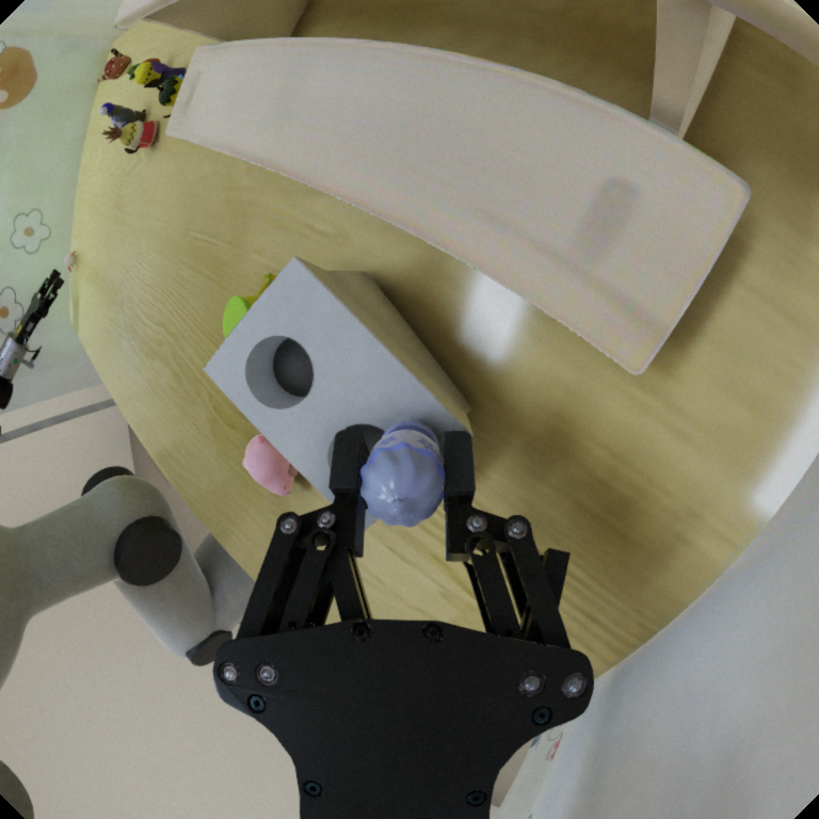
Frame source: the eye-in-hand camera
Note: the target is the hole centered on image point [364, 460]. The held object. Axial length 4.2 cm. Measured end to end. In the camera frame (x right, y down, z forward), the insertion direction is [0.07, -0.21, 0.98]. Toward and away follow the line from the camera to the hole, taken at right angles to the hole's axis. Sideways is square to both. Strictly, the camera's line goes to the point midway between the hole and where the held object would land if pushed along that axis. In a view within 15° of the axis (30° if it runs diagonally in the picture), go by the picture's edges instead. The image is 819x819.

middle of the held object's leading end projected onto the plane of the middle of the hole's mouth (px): [410, 445]
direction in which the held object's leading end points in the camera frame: [0.07, -0.27, 0.96]
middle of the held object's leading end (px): [409, 448]
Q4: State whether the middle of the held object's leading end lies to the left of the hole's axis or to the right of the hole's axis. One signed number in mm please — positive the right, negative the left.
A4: 12.8
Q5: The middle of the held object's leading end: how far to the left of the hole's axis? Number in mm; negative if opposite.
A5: -12.8
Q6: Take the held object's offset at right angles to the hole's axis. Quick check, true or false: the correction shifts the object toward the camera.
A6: False
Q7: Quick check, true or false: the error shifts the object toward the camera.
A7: True
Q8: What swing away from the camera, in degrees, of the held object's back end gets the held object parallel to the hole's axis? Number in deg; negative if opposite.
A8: -3
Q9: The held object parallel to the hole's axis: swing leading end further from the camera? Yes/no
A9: yes
